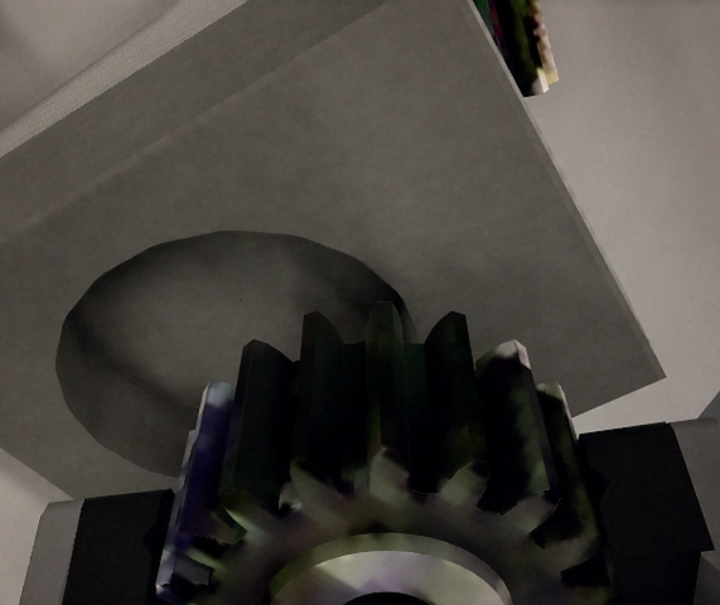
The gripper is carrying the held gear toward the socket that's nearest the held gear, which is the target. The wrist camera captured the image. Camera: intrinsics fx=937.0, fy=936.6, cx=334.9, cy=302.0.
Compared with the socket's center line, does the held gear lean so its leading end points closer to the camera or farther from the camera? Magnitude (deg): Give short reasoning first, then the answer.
Leading end at (381, 460)
20 mm back along its center line: (385, 583)
If it were straight, that would be at (403, 597)
The difference has a component of 13.5 px closer to the camera
At about 4.67 px/mm, that's 13.5 / 4.67 = 2.9 mm
Its tail end leans asin(2.9 / 20) = 8° that way, so its leading end points farther from the camera
Answer: 8° farther
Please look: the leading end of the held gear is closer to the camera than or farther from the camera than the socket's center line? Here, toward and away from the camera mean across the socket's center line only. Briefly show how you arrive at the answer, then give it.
Leading end at (381, 460), socket at (241, 373)
Gap along the axis ≈ 19.0 mm
Pushed straight in, it lands at (365, 357)
Its miss has a component of 5.5 px closer to the camera
Scale that way ≈ 4.78 px/mm
Offset = 5.5 / 4.78 = 1.2 mm
Answer: Closer
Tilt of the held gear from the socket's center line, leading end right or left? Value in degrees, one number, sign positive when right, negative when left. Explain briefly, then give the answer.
Leading end at (381, 460)
20 mm back along its center line: (385, 583)
If it were straight, that would be at (403, 597)
The difference has a component of 18.2 px left
At about 8.75 px/mm, that's 18.2 / 8.75 = 2.1 mm
Its tail end leans asin(2.1 / 20) = 6° that way, so its leading end points right
Answer: 6
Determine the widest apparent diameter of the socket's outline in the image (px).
364
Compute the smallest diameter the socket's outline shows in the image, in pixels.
253
